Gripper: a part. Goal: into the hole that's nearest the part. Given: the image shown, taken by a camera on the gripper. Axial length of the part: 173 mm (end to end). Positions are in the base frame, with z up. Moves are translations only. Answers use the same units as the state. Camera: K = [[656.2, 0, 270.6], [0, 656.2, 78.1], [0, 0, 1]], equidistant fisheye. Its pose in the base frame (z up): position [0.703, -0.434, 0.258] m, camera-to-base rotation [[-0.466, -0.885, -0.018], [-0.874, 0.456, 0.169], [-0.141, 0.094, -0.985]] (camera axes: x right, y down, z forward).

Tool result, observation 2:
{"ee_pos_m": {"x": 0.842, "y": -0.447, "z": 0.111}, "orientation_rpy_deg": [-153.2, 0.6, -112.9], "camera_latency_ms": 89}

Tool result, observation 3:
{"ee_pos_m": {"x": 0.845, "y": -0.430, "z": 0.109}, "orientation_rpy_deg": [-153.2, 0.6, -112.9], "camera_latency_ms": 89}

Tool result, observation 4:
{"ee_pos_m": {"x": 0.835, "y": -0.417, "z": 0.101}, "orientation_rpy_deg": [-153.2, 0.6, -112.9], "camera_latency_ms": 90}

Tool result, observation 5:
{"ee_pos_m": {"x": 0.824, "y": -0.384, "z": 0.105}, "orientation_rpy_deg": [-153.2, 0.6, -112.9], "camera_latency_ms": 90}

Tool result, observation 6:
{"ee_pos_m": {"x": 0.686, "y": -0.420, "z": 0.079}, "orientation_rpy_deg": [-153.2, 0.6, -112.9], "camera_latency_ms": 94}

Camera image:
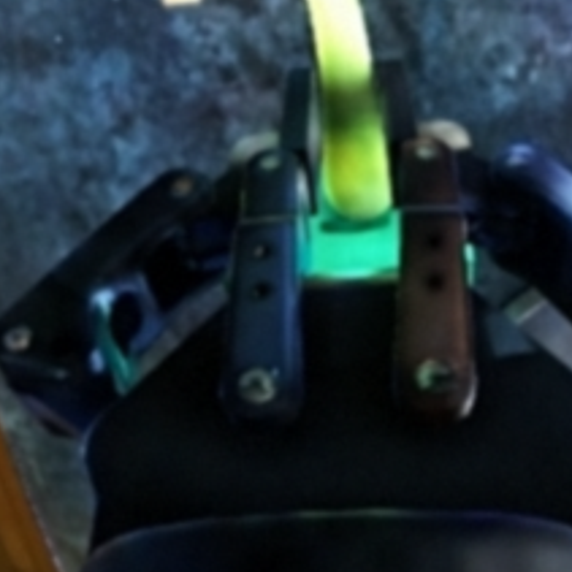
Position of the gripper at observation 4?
{"x": 0.835, "y": -0.417, "z": 0.101}
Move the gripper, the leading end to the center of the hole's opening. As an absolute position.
{"x": 0.685, "y": -0.416, "z": 0.081}
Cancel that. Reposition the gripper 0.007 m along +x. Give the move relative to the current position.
{"x": 0.007, "y": 0.000, "z": 0.000}
